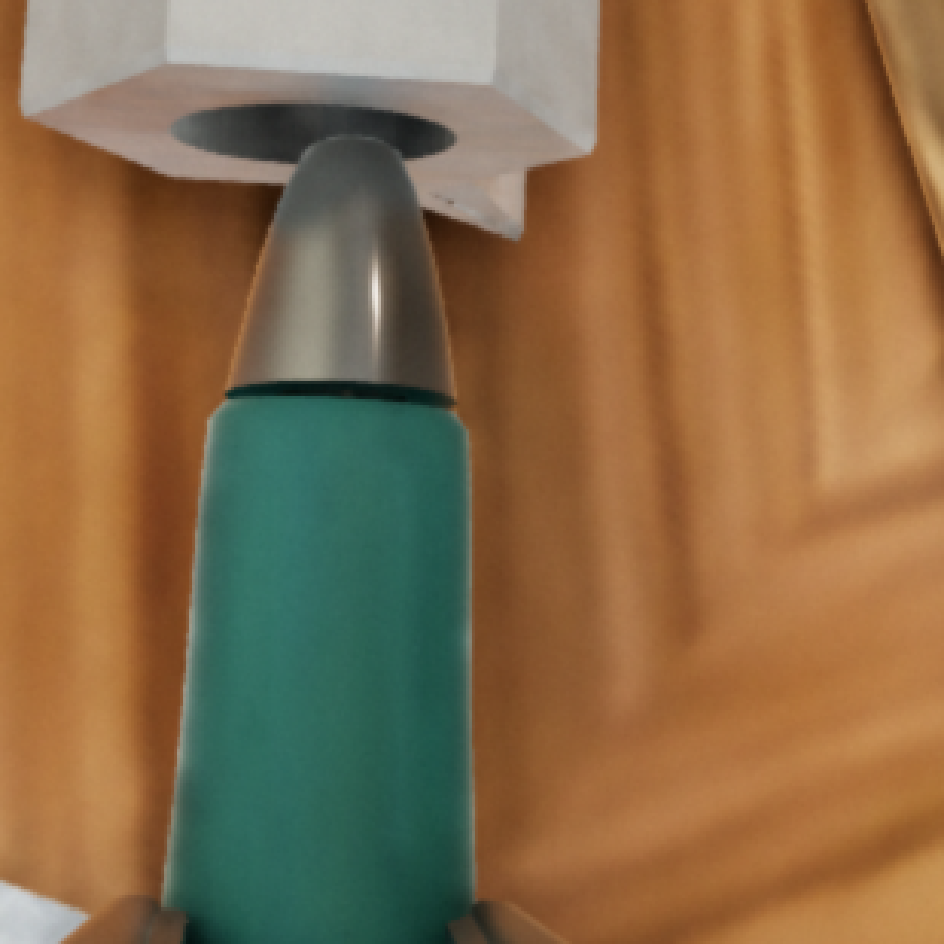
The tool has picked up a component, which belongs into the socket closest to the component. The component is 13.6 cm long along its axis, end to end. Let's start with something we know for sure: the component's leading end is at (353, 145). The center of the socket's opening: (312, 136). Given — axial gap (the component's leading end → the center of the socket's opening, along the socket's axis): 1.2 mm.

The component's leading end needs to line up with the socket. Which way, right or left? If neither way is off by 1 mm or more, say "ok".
left
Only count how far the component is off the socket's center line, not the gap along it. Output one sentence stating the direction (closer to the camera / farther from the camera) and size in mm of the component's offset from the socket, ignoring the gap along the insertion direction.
The component is 4.1 mm closer to the camera.
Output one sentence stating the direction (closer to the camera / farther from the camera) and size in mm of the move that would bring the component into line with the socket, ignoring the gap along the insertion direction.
Move it 4.1 mm farther from the camera.
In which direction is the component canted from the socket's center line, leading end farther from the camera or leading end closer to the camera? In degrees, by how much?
farther, 3.7°
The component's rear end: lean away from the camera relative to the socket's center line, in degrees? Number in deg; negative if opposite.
-3.7
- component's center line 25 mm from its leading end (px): (322, 810)
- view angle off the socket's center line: 76.9°
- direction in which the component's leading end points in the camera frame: [0.03, -0.97, 0.25]
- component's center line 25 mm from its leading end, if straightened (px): (322, 806)
